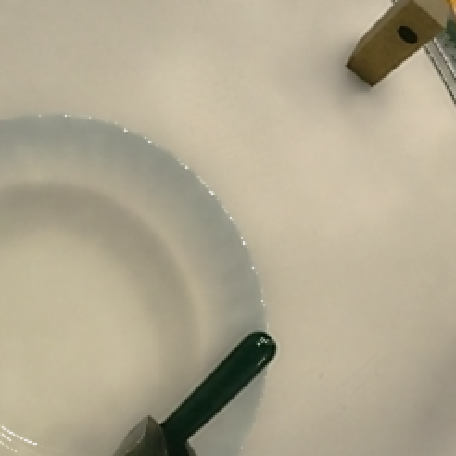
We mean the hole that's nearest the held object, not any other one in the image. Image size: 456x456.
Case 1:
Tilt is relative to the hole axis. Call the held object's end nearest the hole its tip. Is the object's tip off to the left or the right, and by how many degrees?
The right, 15°
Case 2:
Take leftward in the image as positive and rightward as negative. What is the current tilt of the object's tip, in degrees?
-15°
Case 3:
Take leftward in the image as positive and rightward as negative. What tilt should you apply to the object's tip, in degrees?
15°
